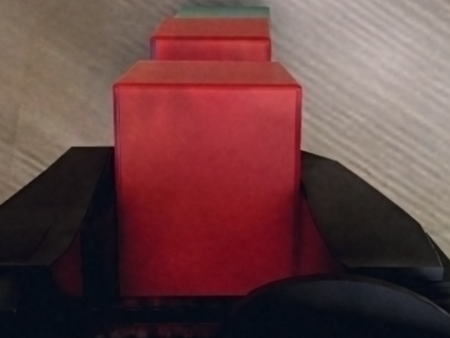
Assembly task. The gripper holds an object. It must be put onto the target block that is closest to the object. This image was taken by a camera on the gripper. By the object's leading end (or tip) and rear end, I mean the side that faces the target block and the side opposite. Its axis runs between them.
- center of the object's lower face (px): (209, 198)
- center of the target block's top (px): (210, 150)
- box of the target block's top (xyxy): [147, 37, 271, 252]
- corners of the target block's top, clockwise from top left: (147, 37), (271, 38), (267, 252), (157, 249)
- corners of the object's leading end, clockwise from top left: (137, 59), (280, 59), (275, 325), (144, 325)
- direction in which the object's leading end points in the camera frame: [-0.01, -0.18, 0.98]
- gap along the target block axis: 27.6 mm
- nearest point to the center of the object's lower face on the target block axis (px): (201, 197)
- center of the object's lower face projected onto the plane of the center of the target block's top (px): (217, 150)

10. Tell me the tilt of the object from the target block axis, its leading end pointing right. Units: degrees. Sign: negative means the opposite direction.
-3

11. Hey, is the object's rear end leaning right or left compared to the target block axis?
right

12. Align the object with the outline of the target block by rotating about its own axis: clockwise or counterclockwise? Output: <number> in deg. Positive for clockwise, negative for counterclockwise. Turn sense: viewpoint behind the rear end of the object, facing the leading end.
0

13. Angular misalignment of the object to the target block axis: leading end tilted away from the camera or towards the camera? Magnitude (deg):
6° away

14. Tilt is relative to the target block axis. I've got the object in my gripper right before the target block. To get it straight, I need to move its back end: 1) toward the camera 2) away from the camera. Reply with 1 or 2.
2

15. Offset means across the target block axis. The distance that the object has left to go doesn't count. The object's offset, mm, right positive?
1.8 mm

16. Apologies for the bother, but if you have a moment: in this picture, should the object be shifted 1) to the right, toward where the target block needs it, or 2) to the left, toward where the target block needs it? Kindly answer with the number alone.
2
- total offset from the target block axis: 1.8 mm
